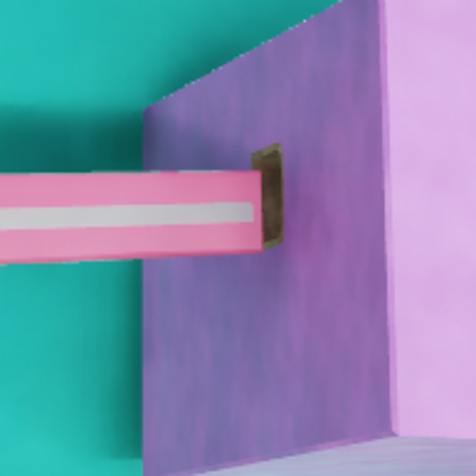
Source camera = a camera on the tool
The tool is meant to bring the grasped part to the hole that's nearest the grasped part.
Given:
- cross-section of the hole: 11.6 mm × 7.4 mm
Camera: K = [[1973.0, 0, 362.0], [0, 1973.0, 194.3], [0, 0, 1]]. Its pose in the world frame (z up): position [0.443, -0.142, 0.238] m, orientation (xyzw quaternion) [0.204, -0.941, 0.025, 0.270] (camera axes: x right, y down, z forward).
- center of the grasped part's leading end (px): (249, 212)
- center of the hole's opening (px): (267, 197)
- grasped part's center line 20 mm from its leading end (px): (117, 216)
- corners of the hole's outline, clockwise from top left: (253, 160), (280, 147), (282, 236), (254, 246)
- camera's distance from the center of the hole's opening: 25.6 cm
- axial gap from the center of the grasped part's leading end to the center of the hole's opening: 5 mm
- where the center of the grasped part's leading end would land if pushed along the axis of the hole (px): (283, 215)
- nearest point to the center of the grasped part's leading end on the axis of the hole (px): (234, 193)

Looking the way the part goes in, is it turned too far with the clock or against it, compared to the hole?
With it

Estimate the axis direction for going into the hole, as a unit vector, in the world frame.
[-0.95, -0.31, 0.00]

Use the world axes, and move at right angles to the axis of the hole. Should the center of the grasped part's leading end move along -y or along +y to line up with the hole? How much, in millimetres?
2 mm -y

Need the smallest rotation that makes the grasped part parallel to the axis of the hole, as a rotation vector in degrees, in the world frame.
[-3, 10, -6]

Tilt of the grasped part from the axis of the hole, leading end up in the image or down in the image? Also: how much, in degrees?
6° up

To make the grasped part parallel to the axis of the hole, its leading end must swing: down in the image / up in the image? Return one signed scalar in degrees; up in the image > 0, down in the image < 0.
-6

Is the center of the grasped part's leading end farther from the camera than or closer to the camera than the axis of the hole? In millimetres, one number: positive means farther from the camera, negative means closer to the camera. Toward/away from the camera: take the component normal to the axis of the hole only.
-5

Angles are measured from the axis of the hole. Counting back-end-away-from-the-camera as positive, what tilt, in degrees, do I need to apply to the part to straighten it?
10 degrees

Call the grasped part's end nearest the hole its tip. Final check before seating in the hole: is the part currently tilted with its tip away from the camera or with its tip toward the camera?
It is tilted with its tip 10° away from the camera.

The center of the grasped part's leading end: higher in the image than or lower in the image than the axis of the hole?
lower

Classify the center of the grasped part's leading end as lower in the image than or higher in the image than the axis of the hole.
lower

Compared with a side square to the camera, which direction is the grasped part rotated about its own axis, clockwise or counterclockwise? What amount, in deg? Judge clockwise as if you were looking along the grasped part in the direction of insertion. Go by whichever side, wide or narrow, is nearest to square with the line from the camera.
0°
